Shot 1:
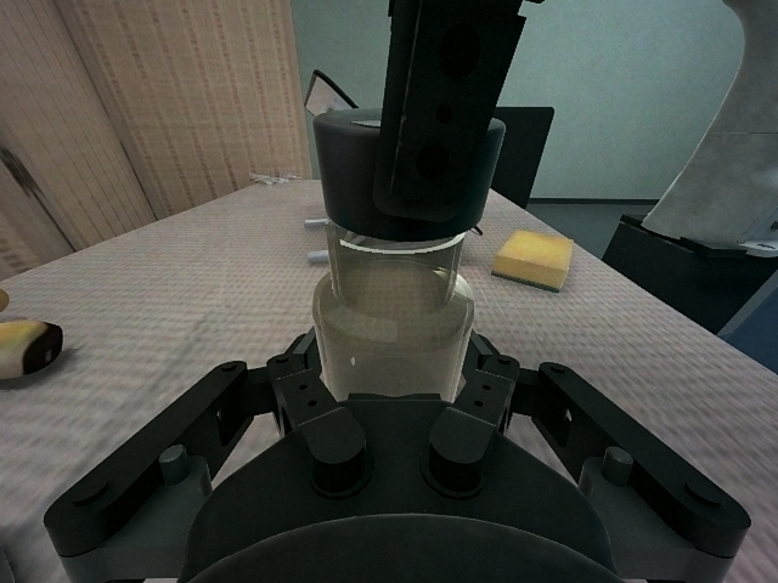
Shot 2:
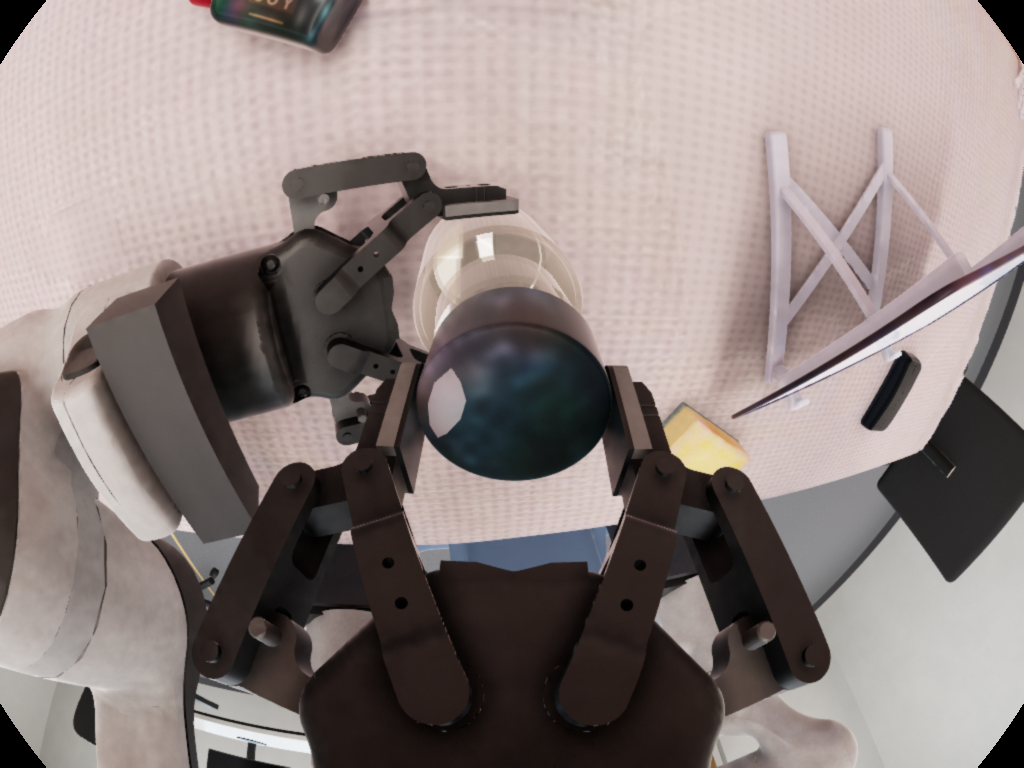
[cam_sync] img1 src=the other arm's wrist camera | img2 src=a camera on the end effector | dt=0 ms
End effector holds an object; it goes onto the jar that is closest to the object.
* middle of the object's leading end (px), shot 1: (403, 204)
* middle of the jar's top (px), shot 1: (394, 225)
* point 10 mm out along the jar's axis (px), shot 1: (395, 199)
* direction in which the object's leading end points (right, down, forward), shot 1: [-0.02, 0.76, 0.65]
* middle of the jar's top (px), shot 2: (509, 347)
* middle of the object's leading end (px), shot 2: (514, 365)
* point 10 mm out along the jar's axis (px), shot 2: (512, 360)
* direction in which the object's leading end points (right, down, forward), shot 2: [0.01, -0.56, 0.83]
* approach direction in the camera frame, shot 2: [-0.13, -0.55, 0.83]
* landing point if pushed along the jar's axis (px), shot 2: (511, 354)
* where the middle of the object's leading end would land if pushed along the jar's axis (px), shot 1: (402, 224)
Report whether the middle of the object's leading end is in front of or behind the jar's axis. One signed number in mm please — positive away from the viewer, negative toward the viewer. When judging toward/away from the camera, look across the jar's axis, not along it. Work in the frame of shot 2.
3.2
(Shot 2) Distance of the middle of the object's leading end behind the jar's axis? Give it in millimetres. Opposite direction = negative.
3.2
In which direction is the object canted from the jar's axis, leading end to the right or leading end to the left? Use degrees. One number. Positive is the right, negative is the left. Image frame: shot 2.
8
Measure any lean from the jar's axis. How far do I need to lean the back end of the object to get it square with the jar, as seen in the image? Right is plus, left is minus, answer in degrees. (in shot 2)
8°
